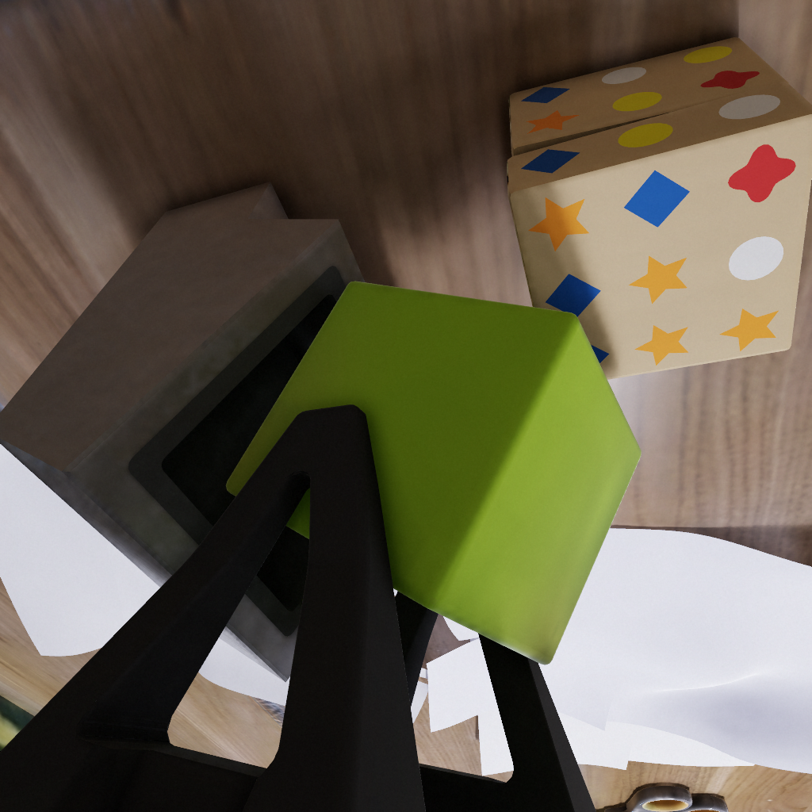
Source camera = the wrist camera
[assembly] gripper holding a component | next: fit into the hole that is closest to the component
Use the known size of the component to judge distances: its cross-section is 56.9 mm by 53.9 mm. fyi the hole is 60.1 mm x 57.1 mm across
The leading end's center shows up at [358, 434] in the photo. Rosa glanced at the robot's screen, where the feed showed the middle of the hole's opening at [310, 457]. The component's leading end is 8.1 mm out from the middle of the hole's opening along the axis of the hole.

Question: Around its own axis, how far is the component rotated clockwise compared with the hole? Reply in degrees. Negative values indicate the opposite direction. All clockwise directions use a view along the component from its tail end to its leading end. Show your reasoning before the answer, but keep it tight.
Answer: Across its leading end, its midline runs from [303, 531] to [408, 345]
Matched to the hole, that would run from [285, 514] to [421, 366]
So it's rolled about 18° counterclockwise
Answer: -18
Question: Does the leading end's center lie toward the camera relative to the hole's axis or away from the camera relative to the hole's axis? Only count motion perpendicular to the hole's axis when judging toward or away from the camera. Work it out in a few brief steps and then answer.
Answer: Leading end at [358, 434], hole at [310, 457]
Gap along the axis ≈ 8.1 mm
Pushed straight in, it lands at [335, 427]
Its miss has a component of 14.4 px away from the camera
Scale that way ≈ 2.68 px/mm
Offset = 14.4 / 2.68 = 5.4 mm
Answer: Away
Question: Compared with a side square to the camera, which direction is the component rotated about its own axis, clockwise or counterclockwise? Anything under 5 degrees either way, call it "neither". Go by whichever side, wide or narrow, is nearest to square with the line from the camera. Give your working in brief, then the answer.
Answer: Across its leading end, its midline runs from [303, 531] to [408, 345]
Square to the camera, that would run from [319, 536] to [396, 335]
So it's rolled about 12° clockwise
Answer: Clockwise
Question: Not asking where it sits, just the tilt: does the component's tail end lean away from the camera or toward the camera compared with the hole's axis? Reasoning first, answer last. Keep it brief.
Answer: If it were straight, the component would be seen about 50° from end-on
It's seen about 47° from end-on
Its tail end leans 50 - 47 = 3° toward the camera, so its leading end points away from the camera
Answer: Toward
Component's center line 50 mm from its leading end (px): [532, 500]
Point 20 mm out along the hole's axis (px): [371, 478]
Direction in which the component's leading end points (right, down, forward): [-0.74, -0.23, 0.63]
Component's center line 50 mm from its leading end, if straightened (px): [542, 486]
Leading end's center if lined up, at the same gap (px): [333, 465]
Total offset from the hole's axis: 10.5 mm
